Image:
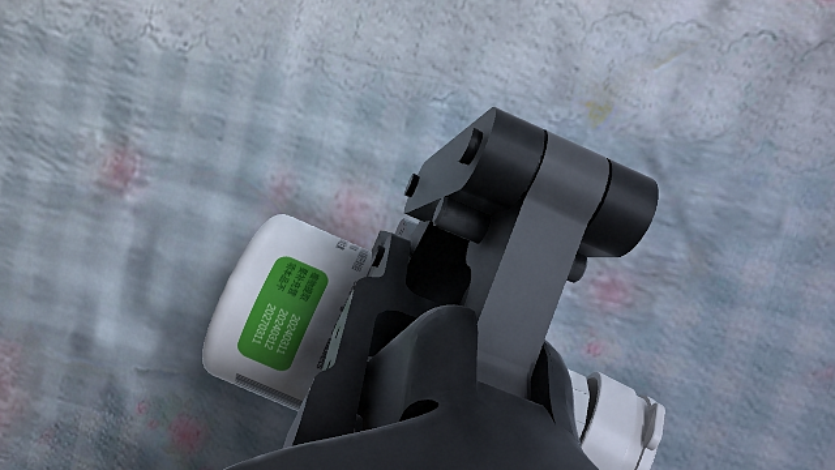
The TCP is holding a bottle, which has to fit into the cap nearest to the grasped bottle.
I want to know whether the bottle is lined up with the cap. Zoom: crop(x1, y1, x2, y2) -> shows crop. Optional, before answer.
crop(250, 10, 710, 470)
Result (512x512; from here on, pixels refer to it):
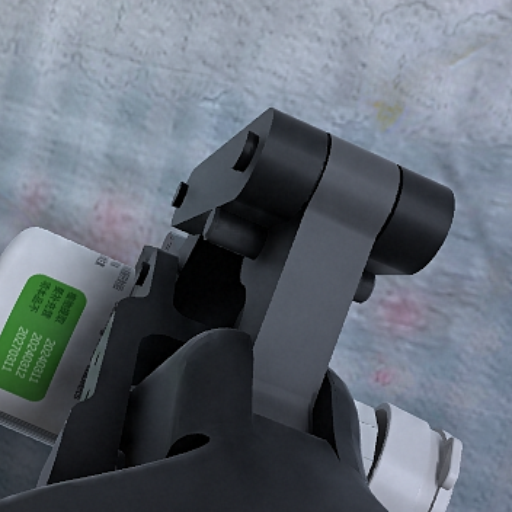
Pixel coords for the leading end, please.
(346, 463)
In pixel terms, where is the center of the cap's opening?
(356, 467)
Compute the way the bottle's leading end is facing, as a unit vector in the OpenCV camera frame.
[0.91, 0.40, 0.04]
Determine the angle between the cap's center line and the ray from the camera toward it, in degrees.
77
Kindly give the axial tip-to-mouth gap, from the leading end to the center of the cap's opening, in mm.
3.4
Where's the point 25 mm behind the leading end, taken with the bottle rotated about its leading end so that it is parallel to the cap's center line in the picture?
(259, 417)
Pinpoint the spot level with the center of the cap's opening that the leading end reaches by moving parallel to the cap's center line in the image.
(358, 469)
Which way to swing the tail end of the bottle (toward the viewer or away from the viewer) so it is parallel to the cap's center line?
away
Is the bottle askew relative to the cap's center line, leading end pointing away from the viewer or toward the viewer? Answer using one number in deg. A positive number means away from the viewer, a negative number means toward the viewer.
8
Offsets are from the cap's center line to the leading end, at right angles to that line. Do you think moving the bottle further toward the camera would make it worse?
Yes
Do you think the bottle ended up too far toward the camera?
Yes
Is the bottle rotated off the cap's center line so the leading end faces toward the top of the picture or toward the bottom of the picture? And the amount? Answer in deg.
4 degrees up
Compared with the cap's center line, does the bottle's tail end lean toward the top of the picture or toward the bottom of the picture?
down
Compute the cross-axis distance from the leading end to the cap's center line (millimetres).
2.6
